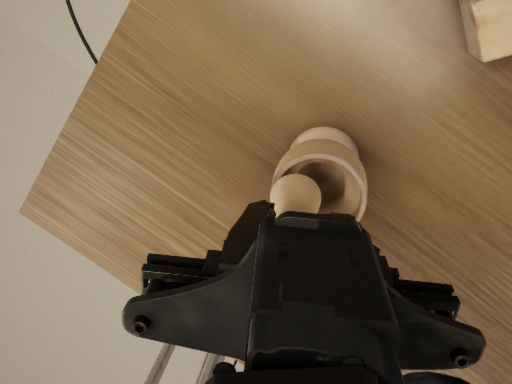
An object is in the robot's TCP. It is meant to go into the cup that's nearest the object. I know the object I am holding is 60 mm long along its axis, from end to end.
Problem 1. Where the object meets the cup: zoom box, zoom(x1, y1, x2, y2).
zoom(170, 60, 380, 270)
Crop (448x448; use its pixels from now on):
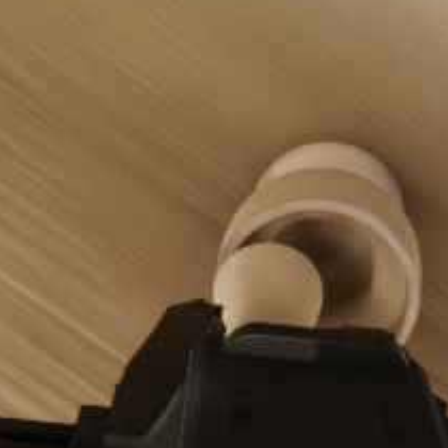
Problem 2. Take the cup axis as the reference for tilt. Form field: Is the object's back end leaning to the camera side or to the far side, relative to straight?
The back end leans 3.7° to the camera side.
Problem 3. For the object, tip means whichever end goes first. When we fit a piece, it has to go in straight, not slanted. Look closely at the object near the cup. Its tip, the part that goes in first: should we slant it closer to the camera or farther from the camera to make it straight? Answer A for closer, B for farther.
A
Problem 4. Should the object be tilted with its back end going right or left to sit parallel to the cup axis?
Left
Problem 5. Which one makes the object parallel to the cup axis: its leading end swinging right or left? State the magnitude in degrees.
Right, 5.0°
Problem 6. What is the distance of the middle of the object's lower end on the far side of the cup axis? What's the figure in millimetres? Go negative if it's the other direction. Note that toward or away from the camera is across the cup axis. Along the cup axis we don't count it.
-0.3
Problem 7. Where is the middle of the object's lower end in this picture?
(267, 293)
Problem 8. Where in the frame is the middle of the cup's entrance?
(314, 296)
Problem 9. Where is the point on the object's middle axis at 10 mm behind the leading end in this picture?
(267, 310)
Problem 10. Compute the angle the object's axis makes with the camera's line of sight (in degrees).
21.1°
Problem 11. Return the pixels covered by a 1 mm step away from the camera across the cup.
4.0
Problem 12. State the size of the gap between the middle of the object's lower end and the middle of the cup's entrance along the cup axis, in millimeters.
3.6 mm
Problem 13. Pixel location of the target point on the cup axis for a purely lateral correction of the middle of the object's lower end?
(313, 303)
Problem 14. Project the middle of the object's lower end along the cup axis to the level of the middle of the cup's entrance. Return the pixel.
(269, 287)
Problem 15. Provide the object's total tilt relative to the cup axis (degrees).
6.2°
